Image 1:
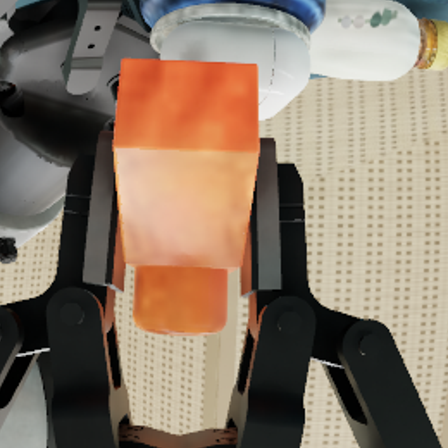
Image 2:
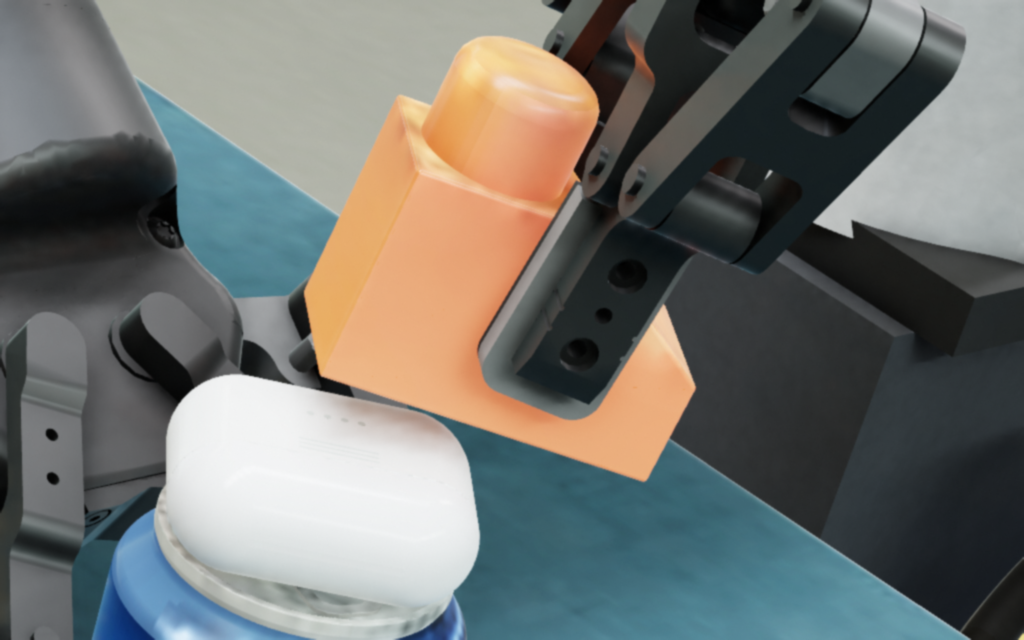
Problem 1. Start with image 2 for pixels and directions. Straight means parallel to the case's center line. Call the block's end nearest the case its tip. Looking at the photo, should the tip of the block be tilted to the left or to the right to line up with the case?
To the right.
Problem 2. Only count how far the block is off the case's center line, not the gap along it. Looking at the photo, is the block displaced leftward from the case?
No
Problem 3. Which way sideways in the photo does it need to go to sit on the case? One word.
left
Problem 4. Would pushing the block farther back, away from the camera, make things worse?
Yes
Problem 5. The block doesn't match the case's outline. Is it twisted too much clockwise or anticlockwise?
anticlockwise
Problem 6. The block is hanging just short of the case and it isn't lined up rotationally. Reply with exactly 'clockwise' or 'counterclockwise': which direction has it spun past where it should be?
counterclockwise
